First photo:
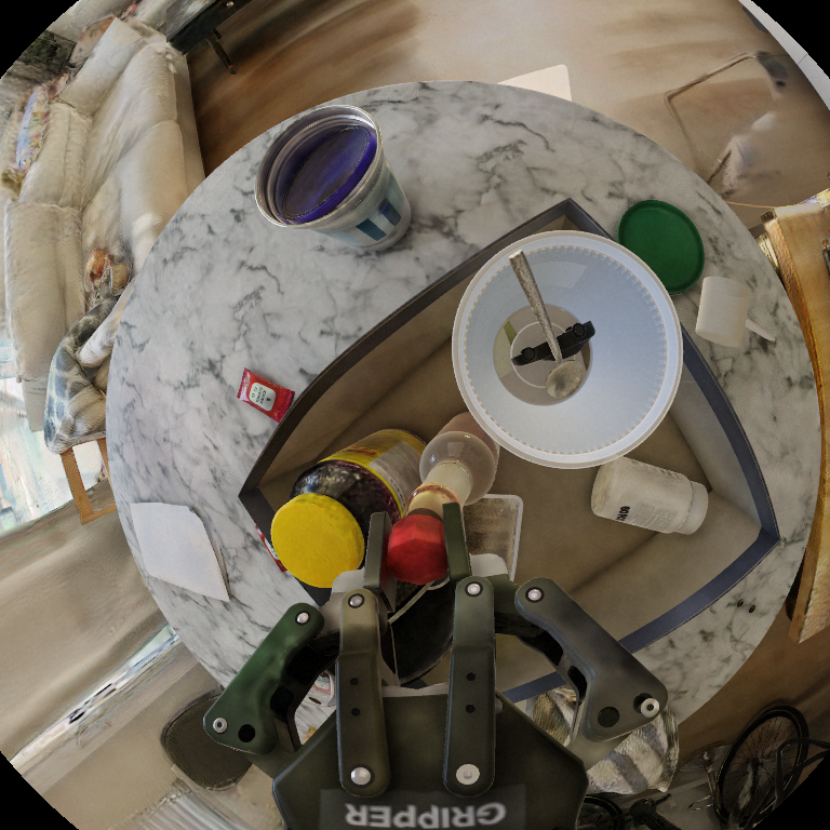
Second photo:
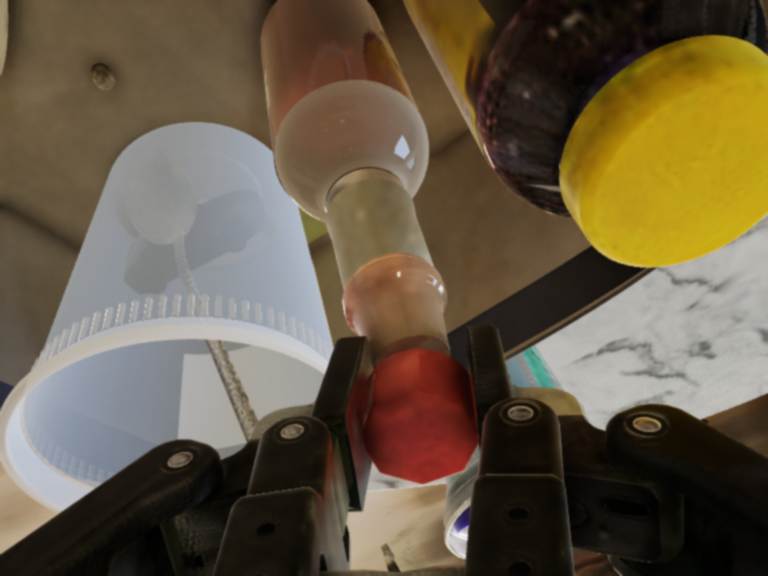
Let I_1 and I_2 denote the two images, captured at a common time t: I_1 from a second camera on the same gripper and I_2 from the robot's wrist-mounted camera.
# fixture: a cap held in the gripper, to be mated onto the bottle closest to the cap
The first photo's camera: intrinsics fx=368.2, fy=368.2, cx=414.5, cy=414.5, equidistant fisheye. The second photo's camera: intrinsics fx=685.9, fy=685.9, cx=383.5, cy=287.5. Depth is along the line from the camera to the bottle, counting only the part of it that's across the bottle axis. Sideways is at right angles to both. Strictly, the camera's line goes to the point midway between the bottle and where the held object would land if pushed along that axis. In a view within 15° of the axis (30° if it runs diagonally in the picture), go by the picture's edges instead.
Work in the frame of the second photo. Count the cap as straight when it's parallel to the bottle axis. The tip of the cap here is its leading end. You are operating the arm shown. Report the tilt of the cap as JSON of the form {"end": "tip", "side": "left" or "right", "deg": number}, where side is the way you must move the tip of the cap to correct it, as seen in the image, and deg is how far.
{"end": "tip", "side": "left", "deg": 10}
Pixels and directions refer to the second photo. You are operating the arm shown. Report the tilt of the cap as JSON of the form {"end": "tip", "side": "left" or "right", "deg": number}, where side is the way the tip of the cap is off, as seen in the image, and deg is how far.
{"end": "tip", "side": "right", "deg": 10}
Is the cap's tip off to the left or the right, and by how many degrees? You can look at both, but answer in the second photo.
The right, 10°
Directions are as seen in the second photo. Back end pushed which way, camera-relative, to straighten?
Away from the camera.
